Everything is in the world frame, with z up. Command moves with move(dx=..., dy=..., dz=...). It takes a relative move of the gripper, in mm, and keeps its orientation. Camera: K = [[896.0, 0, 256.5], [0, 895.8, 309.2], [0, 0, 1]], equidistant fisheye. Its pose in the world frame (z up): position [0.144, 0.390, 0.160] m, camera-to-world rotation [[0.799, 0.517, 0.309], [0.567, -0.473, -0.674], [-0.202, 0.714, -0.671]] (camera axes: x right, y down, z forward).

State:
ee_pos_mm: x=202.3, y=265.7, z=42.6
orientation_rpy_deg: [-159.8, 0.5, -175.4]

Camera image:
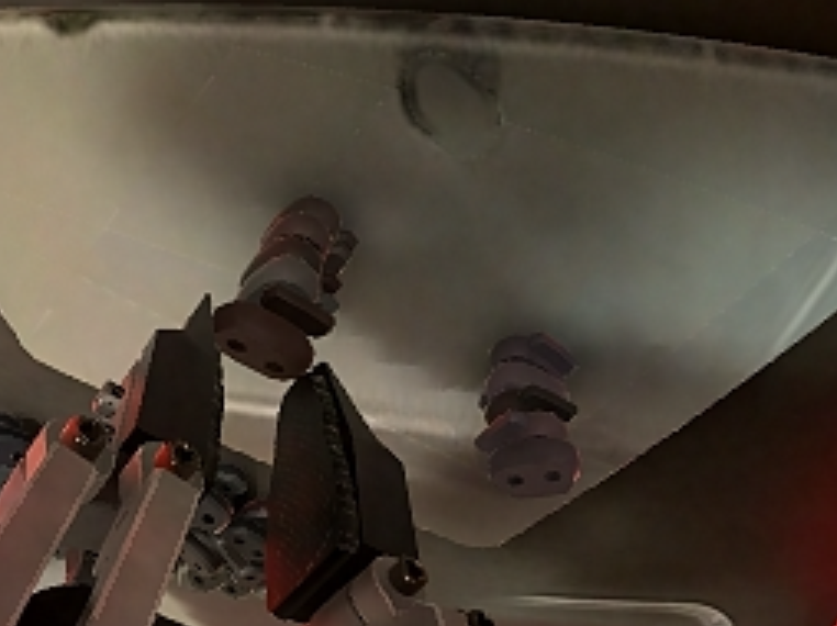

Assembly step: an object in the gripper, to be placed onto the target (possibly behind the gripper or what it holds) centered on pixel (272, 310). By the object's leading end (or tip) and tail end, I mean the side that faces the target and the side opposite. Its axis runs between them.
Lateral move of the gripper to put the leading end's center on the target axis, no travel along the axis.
move(dx=1.4, dy=-2.0, dz=0.0)
